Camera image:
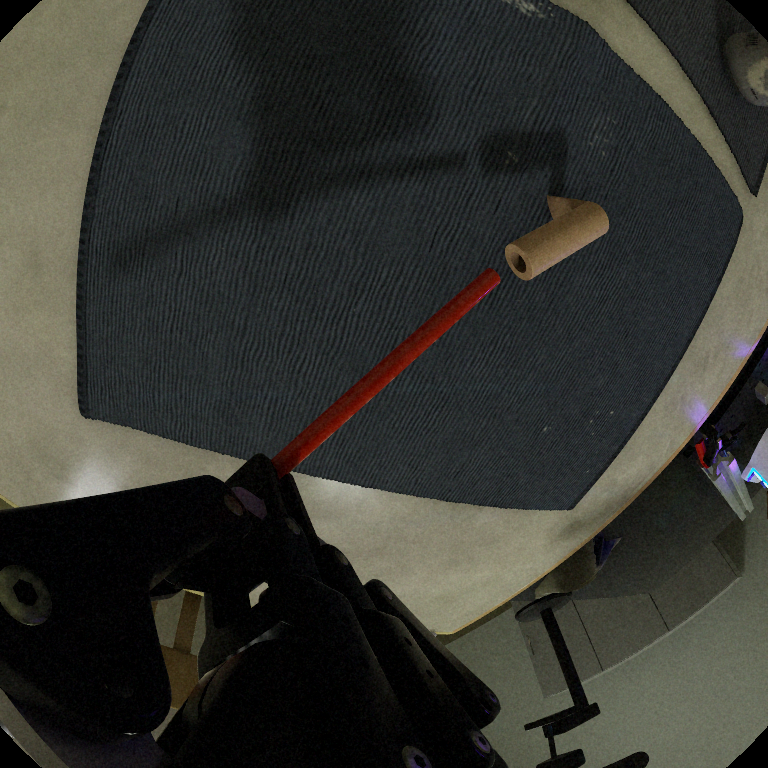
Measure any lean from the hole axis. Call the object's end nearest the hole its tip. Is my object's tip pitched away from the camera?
Yes.
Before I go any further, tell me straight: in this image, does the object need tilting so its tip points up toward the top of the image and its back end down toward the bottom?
No
